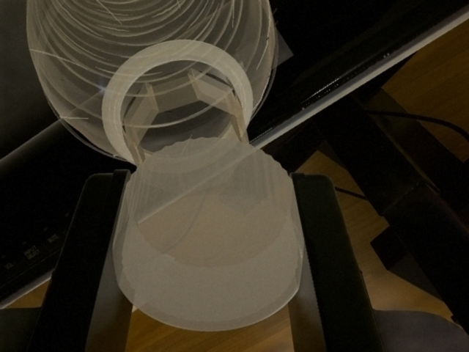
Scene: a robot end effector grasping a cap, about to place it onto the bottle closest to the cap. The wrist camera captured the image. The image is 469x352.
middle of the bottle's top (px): (191, 148)
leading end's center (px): (210, 212)
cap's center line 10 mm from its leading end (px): (210, 254)
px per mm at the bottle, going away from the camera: 4.1

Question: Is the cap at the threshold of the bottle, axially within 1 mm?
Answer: no
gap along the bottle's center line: 18 mm
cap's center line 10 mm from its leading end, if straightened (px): (225, 256)
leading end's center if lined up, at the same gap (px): (212, 211)

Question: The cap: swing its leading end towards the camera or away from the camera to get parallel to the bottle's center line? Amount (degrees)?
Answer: 8° towards

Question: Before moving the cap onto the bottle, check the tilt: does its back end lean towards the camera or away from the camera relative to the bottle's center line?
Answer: towards

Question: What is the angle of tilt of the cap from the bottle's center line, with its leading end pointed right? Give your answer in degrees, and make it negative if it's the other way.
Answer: 12
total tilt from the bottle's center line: 14°
